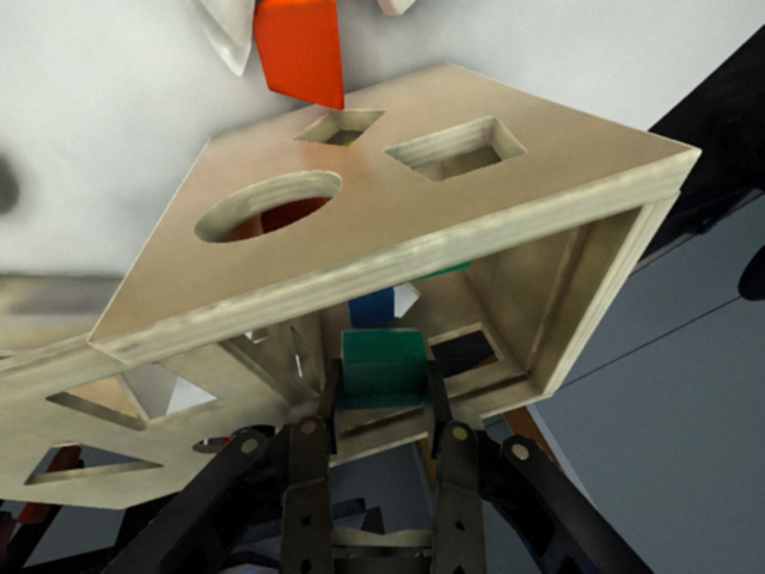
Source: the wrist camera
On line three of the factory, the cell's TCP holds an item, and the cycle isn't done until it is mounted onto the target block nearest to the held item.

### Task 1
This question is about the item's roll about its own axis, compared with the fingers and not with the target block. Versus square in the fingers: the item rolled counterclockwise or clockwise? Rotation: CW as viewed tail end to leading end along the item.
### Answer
clockwise
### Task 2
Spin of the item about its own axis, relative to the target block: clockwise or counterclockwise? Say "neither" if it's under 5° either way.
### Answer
clockwise
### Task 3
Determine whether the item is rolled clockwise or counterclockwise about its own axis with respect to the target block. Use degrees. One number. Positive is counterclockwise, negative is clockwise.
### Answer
-8.3
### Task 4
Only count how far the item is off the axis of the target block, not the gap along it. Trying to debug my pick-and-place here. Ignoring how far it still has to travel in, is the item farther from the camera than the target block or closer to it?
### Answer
Closer
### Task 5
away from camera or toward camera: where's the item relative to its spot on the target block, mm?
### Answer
toward camera, 3 mm
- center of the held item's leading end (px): (376, 336)
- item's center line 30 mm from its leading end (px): (382, 387)
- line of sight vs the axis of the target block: 50.9°
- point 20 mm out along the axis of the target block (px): (379, 337)
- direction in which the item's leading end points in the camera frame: [-0.11, -0.73, 0.68]
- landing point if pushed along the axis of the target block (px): (369, 309)
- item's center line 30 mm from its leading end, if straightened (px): (389, 385)
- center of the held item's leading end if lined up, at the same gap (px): (379, 338)
